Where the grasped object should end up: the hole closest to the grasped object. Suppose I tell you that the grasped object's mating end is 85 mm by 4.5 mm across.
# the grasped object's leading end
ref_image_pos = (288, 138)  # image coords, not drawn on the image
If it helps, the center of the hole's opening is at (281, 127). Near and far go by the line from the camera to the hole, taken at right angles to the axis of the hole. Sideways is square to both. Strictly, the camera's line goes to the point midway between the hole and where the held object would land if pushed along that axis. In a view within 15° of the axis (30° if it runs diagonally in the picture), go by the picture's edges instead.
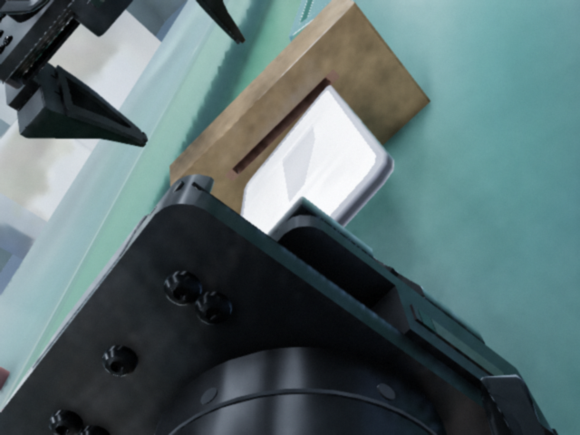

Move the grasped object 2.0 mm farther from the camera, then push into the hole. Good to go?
No. That move goes the wrong way. Swing the grasped object's tail end 5° right and 12° farther from the camera, pivoting on its leading end. Turn it 7° clockwise, as seen from its tail end. Move the grasped object 2.0 mm closer to the camera. Then push it straight in.

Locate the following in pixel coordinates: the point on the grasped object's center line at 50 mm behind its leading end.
(290, 159)

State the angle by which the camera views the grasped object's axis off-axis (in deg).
13°

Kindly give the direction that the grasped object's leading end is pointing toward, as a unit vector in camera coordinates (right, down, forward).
[-0.03, -0.37, 0.93]

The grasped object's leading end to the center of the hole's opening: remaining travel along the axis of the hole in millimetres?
17.0 mm
